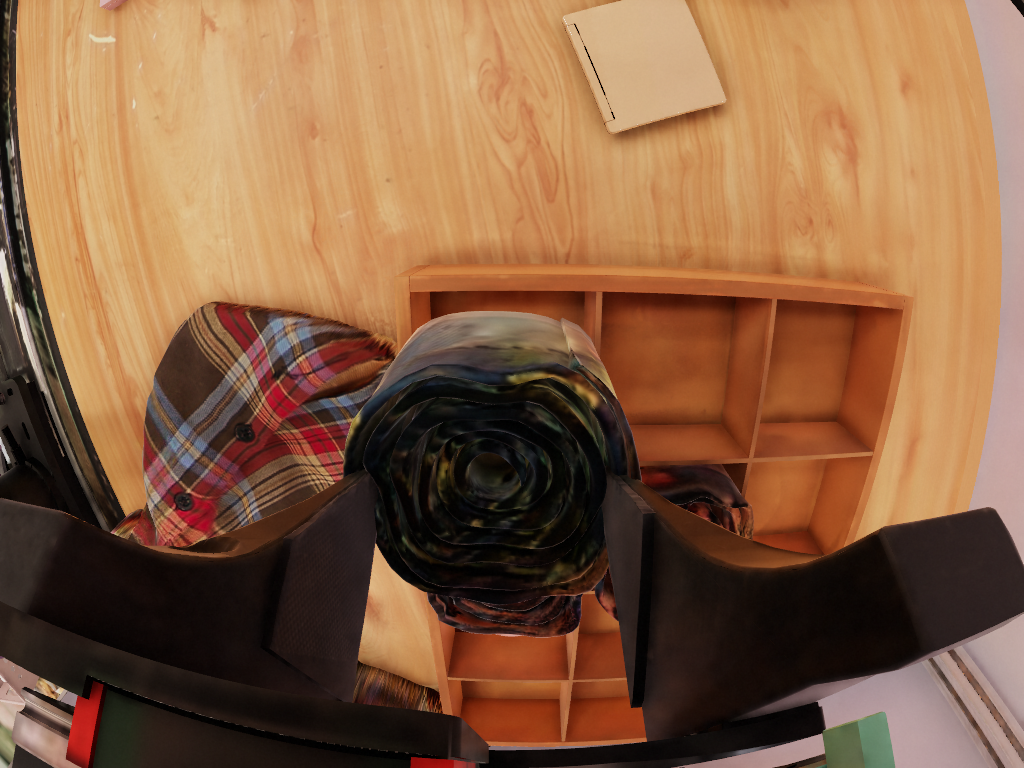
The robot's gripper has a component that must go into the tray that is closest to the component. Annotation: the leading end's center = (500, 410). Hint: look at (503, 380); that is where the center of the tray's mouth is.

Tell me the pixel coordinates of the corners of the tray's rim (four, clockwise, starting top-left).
(409, 291), (597, 290), (589, 462), (421, 460)
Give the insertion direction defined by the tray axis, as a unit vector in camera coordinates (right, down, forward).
[0.03, -0.32, 0.95]
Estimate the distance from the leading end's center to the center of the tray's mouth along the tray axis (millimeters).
34
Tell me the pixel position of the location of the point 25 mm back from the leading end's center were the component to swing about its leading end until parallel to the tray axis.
(496, 437)
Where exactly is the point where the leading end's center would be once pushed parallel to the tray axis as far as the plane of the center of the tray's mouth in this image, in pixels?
(504, 382)
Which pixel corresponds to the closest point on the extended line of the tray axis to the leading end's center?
(499, 408)
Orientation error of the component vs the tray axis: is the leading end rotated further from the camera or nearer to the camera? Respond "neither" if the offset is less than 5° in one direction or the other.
neither
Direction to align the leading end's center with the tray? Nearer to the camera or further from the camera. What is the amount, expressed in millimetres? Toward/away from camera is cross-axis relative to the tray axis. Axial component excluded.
1 mm nearer
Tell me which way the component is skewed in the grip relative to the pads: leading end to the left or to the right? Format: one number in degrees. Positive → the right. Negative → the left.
1
